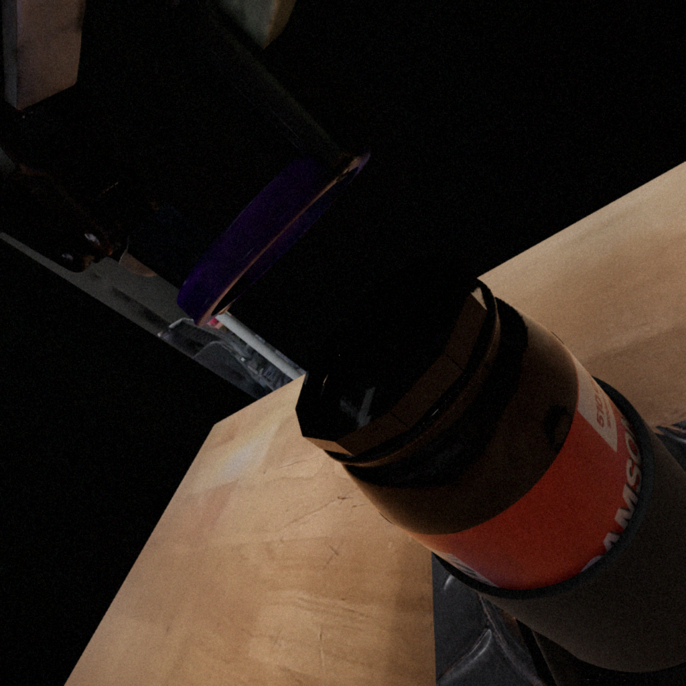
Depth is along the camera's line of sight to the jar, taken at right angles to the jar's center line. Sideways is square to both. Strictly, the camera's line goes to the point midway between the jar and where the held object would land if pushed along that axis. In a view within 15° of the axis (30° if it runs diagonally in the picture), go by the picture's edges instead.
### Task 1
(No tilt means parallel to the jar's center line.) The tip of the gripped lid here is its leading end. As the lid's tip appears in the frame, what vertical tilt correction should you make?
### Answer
Tip tilted up

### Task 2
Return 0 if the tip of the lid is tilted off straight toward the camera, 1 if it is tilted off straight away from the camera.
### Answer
0

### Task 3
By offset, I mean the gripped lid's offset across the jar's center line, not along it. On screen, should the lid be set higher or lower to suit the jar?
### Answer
lower

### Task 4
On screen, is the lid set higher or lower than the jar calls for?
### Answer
higher

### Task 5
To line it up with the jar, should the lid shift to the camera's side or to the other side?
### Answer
the camera's side

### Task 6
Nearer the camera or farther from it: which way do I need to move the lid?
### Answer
Nearer the camera.
